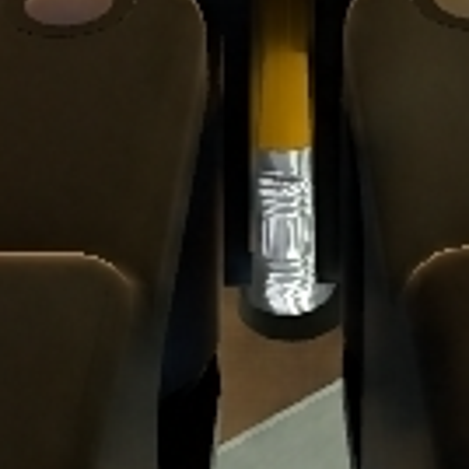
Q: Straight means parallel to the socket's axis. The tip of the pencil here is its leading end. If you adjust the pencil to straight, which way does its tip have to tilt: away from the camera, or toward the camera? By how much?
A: Away from the camera, 6 degrees
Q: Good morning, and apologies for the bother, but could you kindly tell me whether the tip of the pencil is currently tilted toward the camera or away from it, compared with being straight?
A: Toward
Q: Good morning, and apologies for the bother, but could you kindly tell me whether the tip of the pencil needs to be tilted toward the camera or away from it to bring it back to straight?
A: Away
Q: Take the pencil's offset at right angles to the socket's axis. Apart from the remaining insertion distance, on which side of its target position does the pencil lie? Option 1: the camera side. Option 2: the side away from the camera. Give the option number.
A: 1
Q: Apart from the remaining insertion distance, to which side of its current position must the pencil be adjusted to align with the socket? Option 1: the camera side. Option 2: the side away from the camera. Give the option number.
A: 2
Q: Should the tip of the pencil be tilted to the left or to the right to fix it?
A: The tip should be tilted to the right.
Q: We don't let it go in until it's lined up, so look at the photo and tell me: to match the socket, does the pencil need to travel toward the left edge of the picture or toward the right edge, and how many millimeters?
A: Toward the right edge, 0.9 mm
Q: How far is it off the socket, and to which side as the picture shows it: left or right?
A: 0.9 mm to the left
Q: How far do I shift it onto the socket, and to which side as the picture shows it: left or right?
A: 0.9 mm to the right
